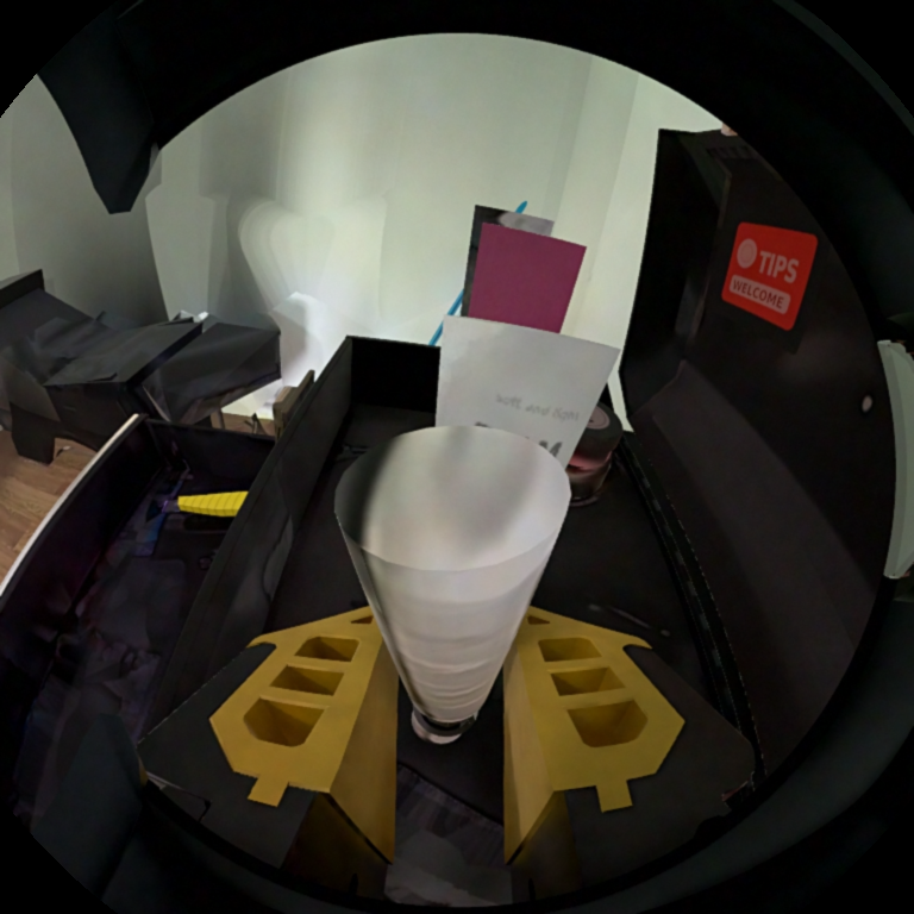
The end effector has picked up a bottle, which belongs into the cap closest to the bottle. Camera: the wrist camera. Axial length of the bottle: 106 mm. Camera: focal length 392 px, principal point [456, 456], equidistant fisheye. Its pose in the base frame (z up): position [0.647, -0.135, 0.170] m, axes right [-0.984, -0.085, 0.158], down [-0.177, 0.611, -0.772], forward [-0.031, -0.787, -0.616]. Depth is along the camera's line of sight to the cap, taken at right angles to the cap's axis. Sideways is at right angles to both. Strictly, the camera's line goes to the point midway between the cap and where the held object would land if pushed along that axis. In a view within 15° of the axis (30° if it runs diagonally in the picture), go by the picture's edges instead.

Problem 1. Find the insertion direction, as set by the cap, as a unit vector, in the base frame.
[0.00, 0.00, -1.00]

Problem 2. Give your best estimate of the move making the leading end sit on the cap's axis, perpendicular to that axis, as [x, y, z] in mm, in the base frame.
[0.0, -0.2, 0.0]

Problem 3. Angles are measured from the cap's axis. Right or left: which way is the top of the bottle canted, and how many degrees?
Left, 7 degrees

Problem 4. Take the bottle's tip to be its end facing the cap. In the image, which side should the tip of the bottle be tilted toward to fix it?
Left

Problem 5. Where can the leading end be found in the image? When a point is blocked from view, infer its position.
[447, 705]

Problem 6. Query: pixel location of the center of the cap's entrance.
[445, 706]

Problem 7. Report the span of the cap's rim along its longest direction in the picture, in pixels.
52

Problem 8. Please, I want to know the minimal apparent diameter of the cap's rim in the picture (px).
46

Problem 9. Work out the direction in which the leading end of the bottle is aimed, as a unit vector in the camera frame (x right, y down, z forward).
[-0.03, 0.78, 0.62]

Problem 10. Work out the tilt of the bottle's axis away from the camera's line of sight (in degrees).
15

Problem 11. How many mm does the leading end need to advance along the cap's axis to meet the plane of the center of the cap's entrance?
4 mm

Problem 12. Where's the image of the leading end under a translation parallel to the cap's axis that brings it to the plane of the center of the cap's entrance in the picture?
[445, 707]
